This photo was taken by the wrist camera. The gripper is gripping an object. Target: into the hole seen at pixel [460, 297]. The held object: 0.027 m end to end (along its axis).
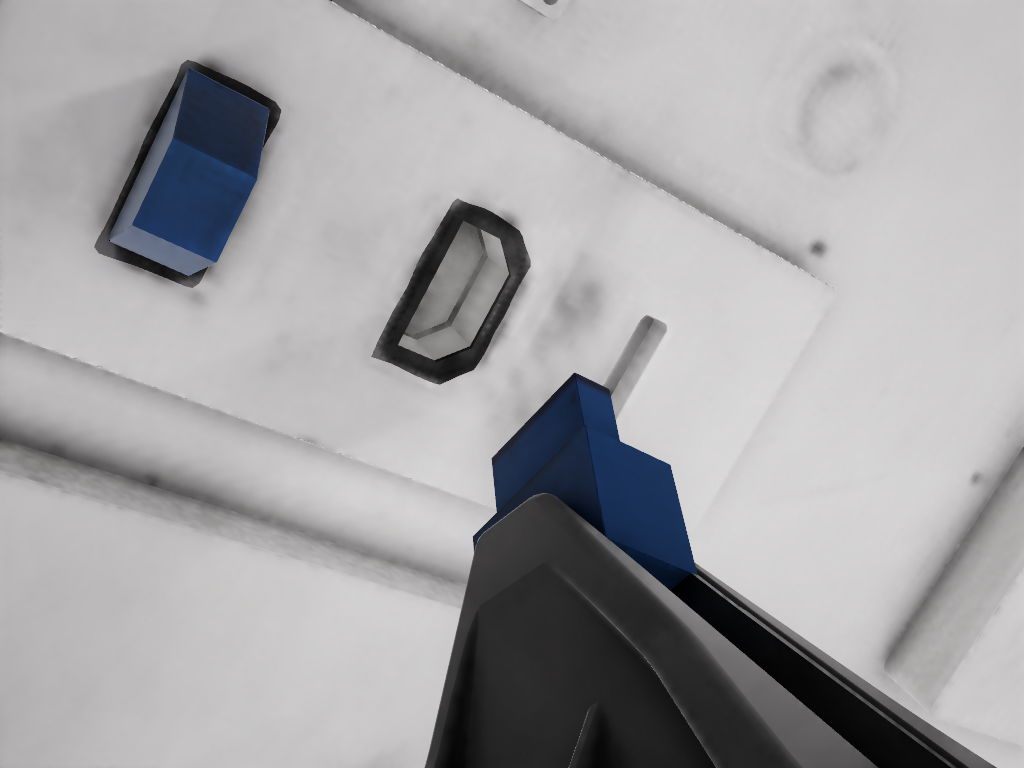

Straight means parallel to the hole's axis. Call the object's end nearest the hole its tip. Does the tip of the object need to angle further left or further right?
Further left
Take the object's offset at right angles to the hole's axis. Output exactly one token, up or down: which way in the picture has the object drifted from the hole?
down
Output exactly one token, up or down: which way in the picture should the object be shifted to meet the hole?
up
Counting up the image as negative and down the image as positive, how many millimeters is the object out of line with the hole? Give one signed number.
+10.1 mm
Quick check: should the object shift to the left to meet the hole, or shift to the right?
It should shift to the left.
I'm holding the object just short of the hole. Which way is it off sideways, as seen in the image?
Right.
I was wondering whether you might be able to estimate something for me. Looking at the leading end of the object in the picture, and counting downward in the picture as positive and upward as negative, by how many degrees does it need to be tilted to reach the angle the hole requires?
+19°
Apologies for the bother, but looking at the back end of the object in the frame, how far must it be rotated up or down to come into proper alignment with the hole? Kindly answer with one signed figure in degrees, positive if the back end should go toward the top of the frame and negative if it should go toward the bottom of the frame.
+19°
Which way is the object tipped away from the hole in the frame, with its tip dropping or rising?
rising
